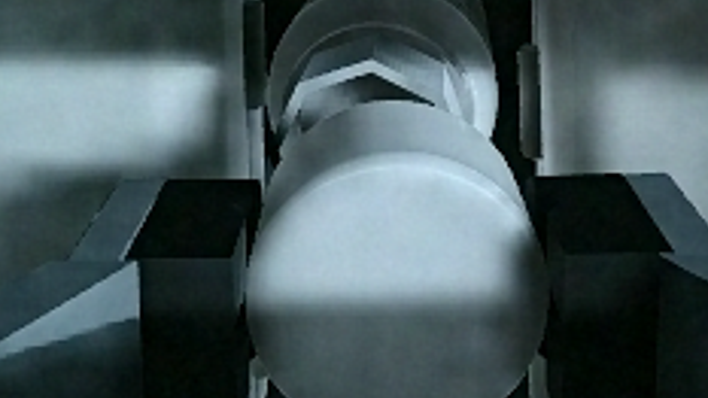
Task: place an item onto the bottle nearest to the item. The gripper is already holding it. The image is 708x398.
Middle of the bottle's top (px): (367, 159)
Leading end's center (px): (392, 224)
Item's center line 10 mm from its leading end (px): (396, 279)
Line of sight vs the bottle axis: 26°
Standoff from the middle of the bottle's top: 5 mm
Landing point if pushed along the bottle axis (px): (395, 203)
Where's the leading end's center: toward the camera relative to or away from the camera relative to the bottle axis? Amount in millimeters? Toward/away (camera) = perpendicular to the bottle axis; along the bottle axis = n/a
Away, 5 mm
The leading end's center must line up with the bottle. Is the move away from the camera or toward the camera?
Toward
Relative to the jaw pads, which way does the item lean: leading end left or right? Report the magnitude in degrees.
Left, 1°
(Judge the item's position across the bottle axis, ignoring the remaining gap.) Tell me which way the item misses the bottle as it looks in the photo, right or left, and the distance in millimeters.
Right, 4 millimeters
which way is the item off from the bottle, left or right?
right
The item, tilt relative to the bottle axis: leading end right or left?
Left
